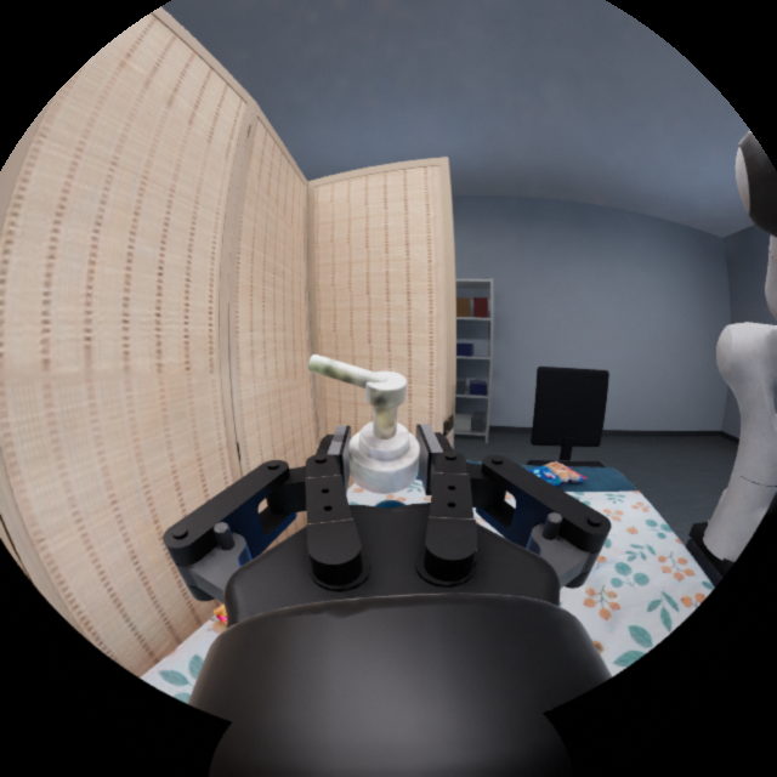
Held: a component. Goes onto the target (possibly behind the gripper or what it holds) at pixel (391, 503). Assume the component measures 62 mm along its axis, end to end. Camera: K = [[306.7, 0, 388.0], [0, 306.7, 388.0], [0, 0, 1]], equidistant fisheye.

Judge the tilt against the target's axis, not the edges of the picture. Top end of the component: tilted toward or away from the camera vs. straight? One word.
toward

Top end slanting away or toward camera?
toward

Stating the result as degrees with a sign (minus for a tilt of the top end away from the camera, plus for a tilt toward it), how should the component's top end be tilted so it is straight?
-20.1°

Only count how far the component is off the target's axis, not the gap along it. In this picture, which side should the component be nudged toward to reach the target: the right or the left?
It should be nudged toward the right.

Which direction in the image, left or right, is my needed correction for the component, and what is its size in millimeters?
Right, 4.2 mm

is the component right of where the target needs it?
no

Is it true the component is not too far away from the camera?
No
